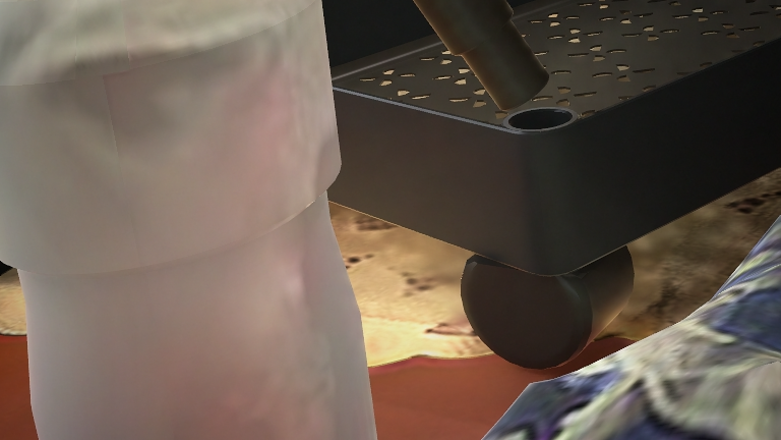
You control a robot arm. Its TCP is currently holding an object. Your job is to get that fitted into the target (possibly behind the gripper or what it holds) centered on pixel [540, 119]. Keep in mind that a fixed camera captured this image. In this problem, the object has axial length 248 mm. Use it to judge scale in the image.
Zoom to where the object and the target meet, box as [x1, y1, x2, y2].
[430, 0, 640, 210]
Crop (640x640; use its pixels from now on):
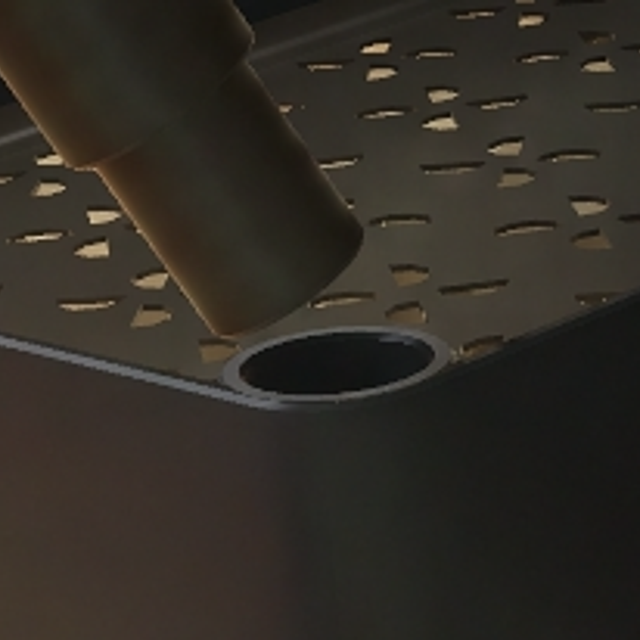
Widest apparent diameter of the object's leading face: 183 px
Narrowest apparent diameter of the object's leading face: 46 px
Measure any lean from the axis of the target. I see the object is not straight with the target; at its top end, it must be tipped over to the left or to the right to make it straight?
It must be tipped to the right.
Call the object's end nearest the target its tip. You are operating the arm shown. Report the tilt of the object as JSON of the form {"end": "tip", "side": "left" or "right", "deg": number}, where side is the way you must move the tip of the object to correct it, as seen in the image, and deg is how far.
{"end": "tip", "side": "left", "deg": 29}
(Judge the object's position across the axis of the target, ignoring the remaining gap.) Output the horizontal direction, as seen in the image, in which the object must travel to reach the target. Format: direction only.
right
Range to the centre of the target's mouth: 30.0 cm
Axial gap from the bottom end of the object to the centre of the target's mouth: 6.3 mm
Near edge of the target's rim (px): [339, 393]
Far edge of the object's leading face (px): [290, 260]
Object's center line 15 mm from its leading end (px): [178, 125]
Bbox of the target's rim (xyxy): [243, 333, 429, 394]
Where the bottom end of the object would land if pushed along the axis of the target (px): [299, 366]
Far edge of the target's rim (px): [333, 334]
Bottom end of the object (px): [292, 286]
